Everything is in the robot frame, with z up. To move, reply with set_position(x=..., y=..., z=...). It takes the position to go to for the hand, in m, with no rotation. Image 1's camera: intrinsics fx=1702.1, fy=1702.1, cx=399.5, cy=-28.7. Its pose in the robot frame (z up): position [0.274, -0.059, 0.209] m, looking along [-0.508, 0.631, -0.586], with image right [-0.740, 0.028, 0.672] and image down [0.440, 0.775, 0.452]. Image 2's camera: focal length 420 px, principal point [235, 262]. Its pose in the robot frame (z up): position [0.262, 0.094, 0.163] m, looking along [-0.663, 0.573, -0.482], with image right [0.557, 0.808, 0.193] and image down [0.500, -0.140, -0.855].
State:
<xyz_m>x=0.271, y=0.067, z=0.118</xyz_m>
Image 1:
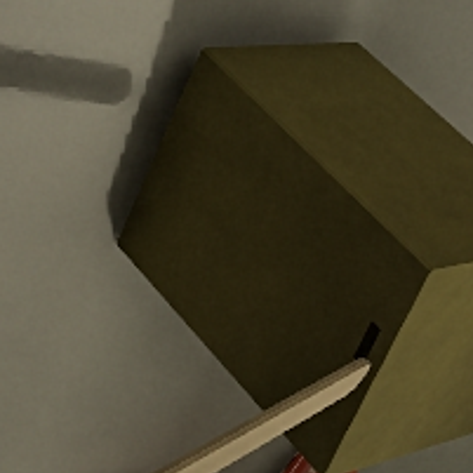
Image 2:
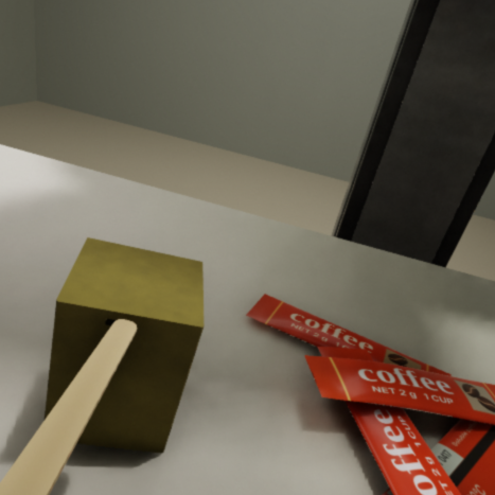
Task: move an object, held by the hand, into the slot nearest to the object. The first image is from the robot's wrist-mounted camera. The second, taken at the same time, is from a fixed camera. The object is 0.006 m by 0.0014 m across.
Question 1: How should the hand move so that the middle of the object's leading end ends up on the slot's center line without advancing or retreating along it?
set_position(x=0.270, y=0.065, z=0.116)
